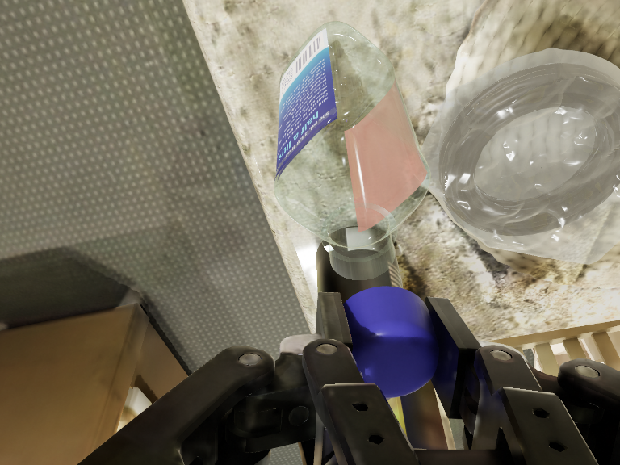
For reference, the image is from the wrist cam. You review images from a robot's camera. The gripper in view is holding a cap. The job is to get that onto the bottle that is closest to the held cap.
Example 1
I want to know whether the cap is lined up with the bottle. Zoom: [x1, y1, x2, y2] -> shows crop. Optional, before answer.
[240, 90, 520, 370]
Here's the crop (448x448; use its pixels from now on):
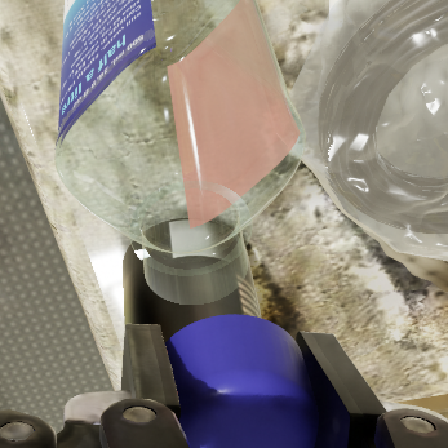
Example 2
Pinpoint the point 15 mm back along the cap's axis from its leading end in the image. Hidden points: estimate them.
x=237, y=427
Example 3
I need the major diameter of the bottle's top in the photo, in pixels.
105
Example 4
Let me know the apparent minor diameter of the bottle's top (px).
75
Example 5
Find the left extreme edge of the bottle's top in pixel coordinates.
x=144, y=276
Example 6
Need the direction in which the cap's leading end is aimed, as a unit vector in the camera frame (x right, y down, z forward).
[-0.01, -0.53, 0.85]
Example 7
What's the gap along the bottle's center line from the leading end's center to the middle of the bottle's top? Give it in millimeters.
37.4 mm
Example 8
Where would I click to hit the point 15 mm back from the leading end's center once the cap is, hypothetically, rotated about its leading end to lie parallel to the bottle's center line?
x=237, y=435
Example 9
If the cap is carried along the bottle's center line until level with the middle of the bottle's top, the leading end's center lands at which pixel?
x=207, y=249
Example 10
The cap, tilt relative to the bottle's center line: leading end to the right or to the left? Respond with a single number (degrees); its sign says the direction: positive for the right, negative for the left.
-1
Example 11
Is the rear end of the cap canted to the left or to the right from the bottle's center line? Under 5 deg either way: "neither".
neither
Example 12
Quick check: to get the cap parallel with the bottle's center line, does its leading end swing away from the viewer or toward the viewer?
toward
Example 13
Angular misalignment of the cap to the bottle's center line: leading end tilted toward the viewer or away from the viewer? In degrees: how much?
9 deg away
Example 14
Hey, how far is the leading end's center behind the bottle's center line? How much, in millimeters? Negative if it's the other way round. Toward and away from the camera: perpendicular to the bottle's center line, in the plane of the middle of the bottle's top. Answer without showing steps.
-5.9
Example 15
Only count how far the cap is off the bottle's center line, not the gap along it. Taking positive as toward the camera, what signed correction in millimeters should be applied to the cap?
-5.9 mm
